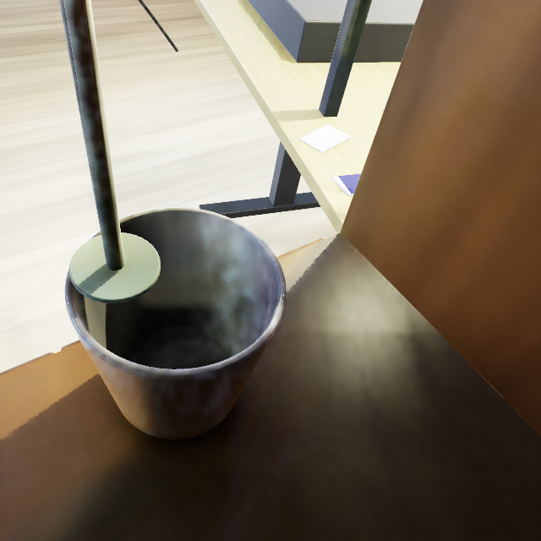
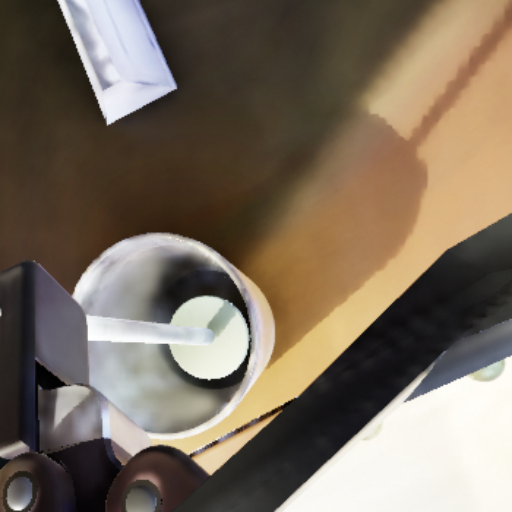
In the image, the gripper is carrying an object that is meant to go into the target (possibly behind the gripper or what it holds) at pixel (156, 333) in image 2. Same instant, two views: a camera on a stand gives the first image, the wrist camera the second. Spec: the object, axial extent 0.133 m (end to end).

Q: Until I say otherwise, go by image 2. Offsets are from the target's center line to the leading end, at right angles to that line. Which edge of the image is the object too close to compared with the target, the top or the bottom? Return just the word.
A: bottom

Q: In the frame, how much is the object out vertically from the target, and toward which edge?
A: 2.8 mm, toward the bottom edge

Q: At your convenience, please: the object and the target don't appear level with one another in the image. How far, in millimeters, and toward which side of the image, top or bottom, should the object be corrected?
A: Toward the top, 2.8 mm

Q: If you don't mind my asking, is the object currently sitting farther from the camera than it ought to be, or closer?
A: closer

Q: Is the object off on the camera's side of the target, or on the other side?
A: the camera's side

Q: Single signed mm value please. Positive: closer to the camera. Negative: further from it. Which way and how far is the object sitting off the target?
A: 18.8

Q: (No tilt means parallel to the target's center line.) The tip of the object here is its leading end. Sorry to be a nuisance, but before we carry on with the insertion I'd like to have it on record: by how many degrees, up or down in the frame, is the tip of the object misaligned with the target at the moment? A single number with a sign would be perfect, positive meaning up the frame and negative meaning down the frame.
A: -3°
